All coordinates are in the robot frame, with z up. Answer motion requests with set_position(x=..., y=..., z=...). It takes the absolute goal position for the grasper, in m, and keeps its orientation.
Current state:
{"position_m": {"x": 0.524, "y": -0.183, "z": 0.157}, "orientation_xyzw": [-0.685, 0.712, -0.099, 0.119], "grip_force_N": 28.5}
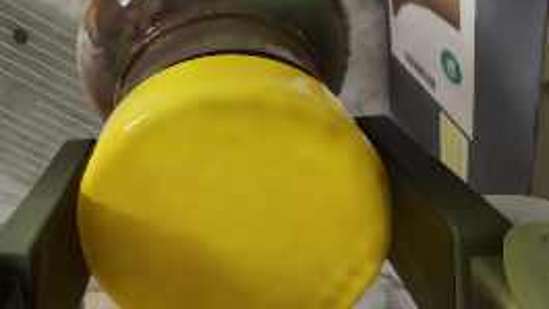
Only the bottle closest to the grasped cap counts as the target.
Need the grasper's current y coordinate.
-0.183 m
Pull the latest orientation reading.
[-0.685, 0.712, -0.099, 0.119]
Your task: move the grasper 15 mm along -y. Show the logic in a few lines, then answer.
Now at {"x": 0.524, "y": -0.183, "z": 0.157}
Move by {"x": 0.000, "y": -0.015, "z": 0.000}
x: 0.524 + 0.000 = 0.524
y: -0.183 - 0.015 = -0.198
z: 0.157 + 0.000 = 0.157
Answer: set_position(x=0.524, y=-0.198, z=0.157)
